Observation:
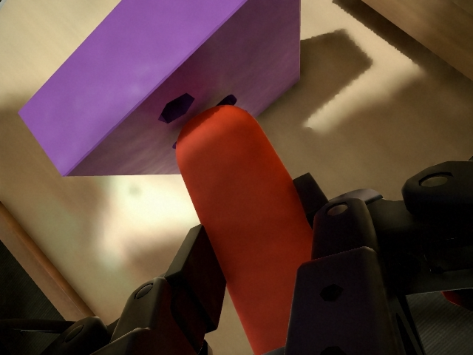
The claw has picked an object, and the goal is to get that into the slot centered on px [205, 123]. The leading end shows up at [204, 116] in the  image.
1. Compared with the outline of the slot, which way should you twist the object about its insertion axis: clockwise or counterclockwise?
Twist it counterclockwise.
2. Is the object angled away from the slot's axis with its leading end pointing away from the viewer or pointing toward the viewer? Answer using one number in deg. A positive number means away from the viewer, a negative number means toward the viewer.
4
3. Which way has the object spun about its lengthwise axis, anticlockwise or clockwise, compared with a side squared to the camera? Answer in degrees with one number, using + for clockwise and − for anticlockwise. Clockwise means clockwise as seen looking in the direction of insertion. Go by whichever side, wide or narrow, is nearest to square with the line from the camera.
-8
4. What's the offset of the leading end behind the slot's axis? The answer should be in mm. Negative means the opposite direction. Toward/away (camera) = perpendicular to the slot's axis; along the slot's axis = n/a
-14.2
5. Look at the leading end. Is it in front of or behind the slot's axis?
In front
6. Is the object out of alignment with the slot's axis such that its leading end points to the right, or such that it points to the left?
Right
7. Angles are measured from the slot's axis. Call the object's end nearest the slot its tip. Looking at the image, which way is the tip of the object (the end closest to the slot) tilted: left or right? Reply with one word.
right
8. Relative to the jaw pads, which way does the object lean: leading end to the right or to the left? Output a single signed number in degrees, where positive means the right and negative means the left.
-3
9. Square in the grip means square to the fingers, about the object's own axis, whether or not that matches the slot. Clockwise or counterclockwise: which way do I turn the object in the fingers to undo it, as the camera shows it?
counterclockwise
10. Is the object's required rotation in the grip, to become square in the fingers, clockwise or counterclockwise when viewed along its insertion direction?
Counterclockwise
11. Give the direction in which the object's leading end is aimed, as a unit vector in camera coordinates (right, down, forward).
[-0.44, -0.88, 0.18]
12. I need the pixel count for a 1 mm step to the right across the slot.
2.1
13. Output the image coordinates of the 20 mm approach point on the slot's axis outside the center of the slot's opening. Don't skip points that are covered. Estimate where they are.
[230, 155]
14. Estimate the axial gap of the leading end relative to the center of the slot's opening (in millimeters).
2.3
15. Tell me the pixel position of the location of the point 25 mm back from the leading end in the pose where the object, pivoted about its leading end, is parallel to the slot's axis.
[240, 161]
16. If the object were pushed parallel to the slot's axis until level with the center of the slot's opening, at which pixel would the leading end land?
[201, 112]
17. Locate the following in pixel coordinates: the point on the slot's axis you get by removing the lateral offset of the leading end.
[208, 127]
